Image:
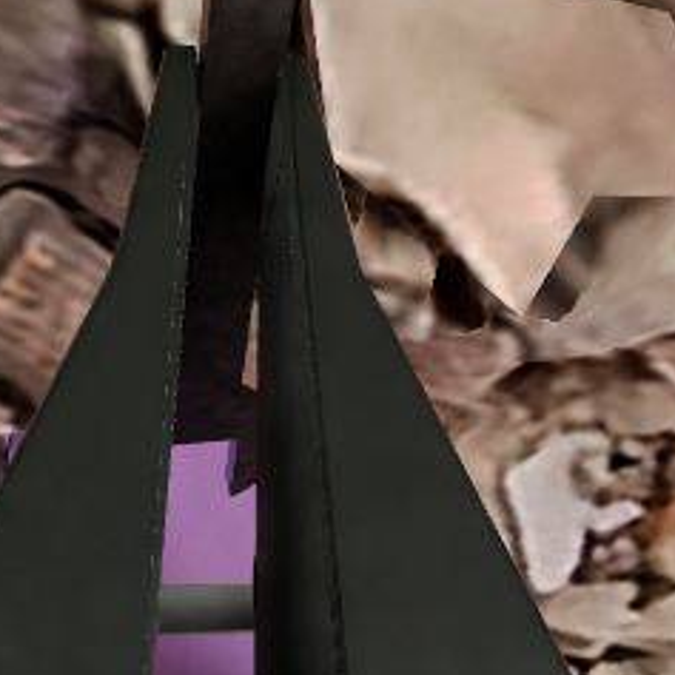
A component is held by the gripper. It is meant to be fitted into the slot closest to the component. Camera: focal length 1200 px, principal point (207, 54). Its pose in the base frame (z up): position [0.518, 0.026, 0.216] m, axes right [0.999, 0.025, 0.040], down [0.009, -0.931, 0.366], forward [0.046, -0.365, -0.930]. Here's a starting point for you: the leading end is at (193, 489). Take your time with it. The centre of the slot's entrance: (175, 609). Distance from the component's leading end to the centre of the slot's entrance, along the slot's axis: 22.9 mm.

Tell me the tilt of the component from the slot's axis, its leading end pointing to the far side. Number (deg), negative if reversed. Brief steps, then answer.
Leading end at (193, 489)
50 mm back along its center line: (221, 239)
If it were straight, that would be at (201, 184)
The difference has a component of 44.5 px to the near side
At about 3.84 px/mm, that's 44.5 / 3.84 = 11.6 mm
Its rear end leans asin(11.6 / 50) = 13° that way, so its leading end points to the far side
So: 13
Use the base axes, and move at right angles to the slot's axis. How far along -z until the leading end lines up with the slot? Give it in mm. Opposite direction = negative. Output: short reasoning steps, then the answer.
Move right ≈ -2.4 mm, along [1.00, 0.00, 0.04]
Move to the far side ≈ -0.2 mm, along [0.04, 0.00, -1.00]
z: -2.4 × 0.04 + -0.2 × -1.0 = 0.1 mm
So: -0.1
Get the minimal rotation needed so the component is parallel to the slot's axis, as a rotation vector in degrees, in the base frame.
[-14, 0, 2]
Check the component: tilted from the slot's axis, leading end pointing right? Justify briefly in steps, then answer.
Leading end at (193, 489)
50 mm back along its center line: (221, 239)
If it were straight, that would be at (201, 184)
The difference has a component of 19.5 px right
At about 7.88 px/mm, that's 19.5 / 7.88 = 2.5 mm
Its rear end leans asin(2.5 / 50) = 3° that way, so its leading end points left
So: no
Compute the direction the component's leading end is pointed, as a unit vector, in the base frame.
[-0.04, -0.97, -0.23]
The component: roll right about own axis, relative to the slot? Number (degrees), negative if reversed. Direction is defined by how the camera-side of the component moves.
7
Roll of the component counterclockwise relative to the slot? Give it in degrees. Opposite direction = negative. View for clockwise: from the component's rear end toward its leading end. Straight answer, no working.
7
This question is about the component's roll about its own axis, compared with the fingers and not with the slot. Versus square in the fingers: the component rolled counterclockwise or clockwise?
counterclockwise
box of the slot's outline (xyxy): [83, 585, 267, 634]
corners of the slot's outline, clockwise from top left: (85, 589), (262, 585), (267, 630), (83, 634)
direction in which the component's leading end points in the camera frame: [-0.07, 0.82, 0.57]
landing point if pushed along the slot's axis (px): (190, 608)
